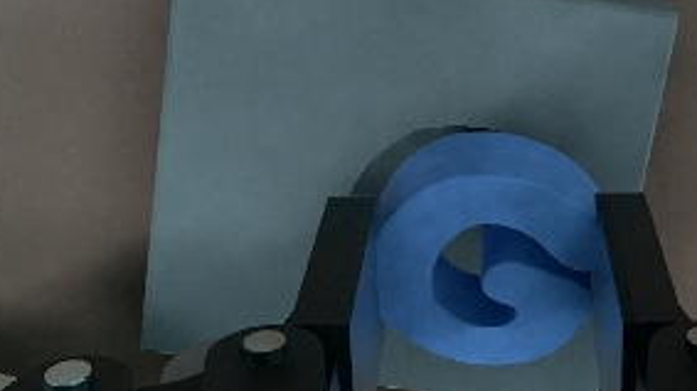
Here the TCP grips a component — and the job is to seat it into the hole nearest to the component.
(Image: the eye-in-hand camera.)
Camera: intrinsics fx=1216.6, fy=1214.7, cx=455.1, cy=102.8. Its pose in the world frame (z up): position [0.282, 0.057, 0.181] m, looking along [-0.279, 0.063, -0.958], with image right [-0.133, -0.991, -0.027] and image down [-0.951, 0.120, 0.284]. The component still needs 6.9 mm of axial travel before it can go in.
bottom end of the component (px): (486, 222)
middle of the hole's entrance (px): (459, 232)
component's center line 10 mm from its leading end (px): (487, 263)
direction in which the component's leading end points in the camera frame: [0.02, -0.47, 0.88]
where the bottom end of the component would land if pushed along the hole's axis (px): (486, 204)
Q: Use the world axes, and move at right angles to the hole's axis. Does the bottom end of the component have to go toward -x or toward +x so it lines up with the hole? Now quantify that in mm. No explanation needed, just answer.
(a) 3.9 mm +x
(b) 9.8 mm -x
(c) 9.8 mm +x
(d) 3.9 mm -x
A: d
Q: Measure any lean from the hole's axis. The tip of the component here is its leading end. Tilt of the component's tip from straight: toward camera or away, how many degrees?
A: Toward, 12°
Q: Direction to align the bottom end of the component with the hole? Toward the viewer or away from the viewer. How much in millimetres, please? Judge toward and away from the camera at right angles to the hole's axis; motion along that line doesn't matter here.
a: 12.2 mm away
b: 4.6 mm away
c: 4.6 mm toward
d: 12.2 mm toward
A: b
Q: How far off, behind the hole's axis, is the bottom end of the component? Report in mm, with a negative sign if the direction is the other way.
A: -4.6
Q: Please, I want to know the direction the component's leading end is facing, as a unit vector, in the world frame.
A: [0.20, -0.02, -0.98]
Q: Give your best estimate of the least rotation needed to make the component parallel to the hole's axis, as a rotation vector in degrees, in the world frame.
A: [1, 12, 0]
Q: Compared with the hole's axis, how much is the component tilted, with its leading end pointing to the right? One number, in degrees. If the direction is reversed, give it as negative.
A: -1
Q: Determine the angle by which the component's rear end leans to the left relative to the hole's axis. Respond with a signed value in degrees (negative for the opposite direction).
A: -1
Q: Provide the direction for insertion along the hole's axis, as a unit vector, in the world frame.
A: [0.00, 0.00, -1.00]
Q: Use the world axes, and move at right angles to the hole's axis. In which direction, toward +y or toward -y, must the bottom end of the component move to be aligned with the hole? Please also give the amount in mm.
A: 4.5 mm +y
